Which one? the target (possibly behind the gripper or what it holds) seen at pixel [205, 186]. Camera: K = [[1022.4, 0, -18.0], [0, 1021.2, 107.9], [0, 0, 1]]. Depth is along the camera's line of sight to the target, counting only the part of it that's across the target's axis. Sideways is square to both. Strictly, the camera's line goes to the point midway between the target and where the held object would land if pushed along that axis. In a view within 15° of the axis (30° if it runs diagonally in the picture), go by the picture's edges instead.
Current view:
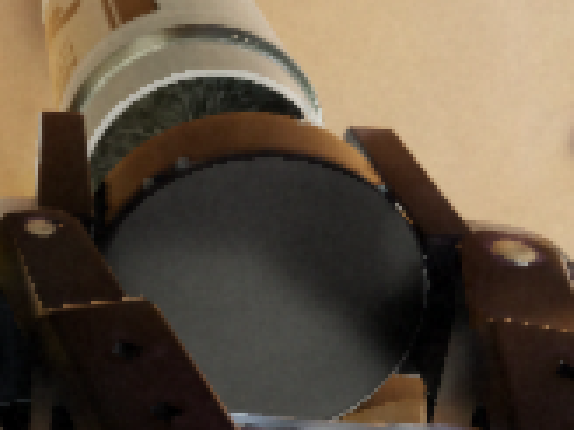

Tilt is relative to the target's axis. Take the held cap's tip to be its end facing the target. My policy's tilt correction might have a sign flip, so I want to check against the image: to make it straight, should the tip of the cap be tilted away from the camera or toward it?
The tip should be tilted toward the camera.
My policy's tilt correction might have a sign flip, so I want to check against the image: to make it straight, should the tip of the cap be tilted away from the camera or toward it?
The tip should be tilted toward the camera.
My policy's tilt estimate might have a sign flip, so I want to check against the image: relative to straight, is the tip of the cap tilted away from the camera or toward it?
The tip is tilted away from the camera.
